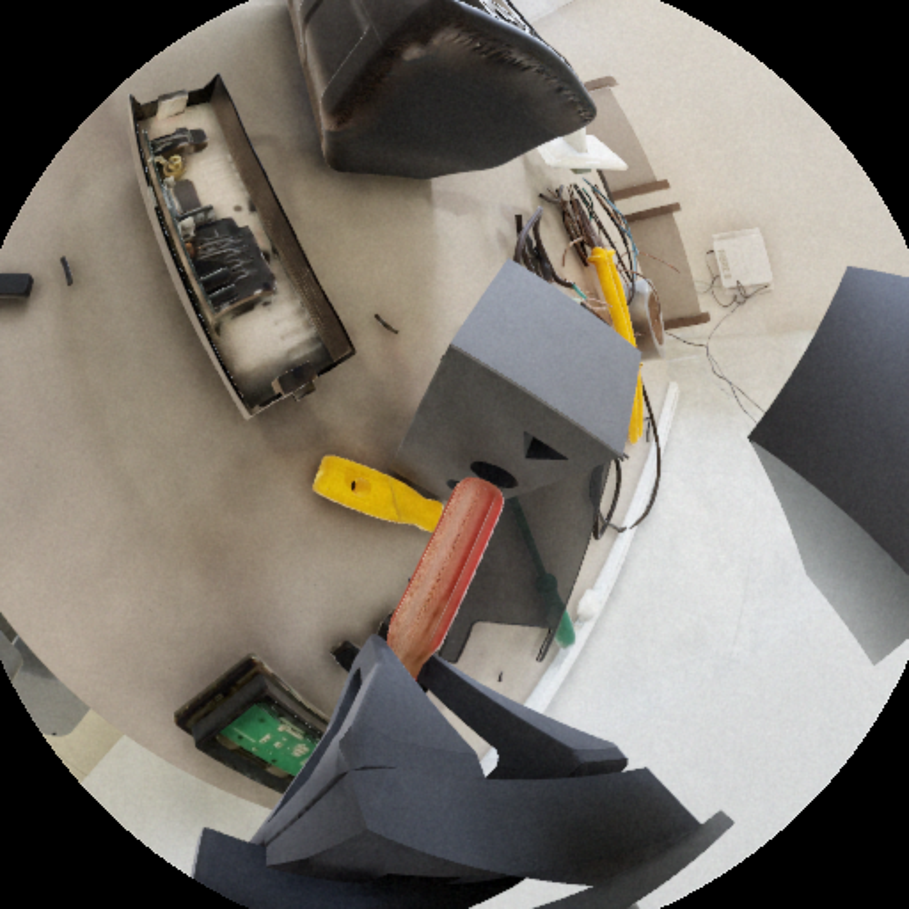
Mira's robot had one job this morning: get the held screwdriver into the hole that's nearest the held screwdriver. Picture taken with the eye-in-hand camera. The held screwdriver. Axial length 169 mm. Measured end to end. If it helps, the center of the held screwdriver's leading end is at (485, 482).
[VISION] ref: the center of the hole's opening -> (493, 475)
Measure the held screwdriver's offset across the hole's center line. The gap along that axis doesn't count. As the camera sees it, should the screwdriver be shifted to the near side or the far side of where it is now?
the far side

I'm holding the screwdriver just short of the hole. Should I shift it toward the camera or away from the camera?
I should shift it away from the camera.

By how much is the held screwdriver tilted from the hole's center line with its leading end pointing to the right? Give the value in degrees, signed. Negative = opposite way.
-1

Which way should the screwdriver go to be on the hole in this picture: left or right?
right

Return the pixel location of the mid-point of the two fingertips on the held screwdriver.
(389, 652)

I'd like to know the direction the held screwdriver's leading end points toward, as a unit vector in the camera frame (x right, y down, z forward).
[0.41, -0.83, 0.37]

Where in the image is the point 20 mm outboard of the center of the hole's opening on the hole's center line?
(471, 523)

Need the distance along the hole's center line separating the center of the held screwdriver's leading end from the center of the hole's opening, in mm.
5.8 mm

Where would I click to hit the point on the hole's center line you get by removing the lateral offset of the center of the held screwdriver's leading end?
(487, 488)

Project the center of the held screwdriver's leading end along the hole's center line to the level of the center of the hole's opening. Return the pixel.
(491, 469)

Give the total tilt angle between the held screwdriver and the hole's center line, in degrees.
1 degree
